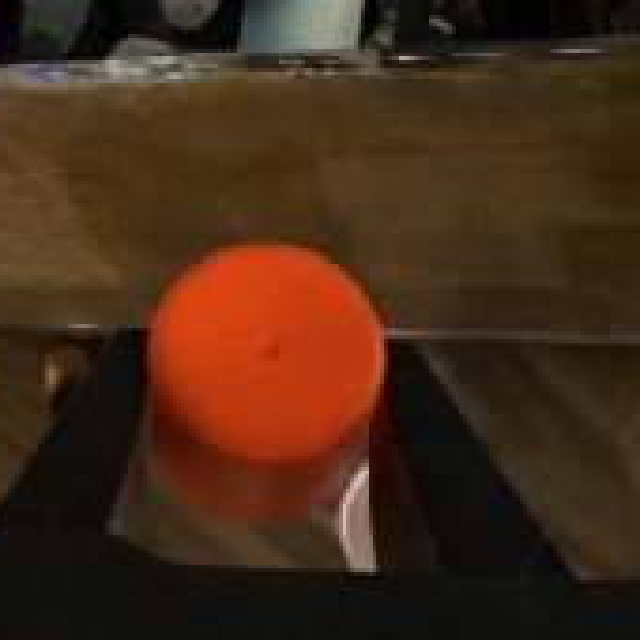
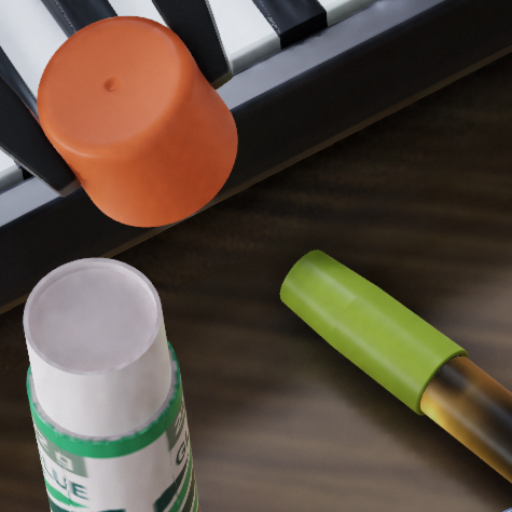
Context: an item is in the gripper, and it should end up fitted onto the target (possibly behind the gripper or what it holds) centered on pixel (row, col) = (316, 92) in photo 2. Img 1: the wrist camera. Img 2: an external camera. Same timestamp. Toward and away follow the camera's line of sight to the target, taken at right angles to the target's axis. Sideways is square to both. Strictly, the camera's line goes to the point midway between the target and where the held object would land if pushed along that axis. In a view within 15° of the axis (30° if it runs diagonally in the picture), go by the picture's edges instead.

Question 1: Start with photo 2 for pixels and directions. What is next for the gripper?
Swing the item's upper end 15 degrees to the right and 4 degrees away from the viewer, pivoting on its lower end. Move the item 14.8 mm to the left and 3.8 mm toward the viewer. Then guide it straight on.
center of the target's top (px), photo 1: (417, 518)
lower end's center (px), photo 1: (256, 417)
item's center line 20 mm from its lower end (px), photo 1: (265, 357)
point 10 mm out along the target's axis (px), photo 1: (408, 497)
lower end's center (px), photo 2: (160, 154)
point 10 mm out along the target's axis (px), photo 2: (86, 282)
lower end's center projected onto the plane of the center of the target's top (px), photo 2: (178, 283)
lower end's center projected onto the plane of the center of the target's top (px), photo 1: (311, 509)
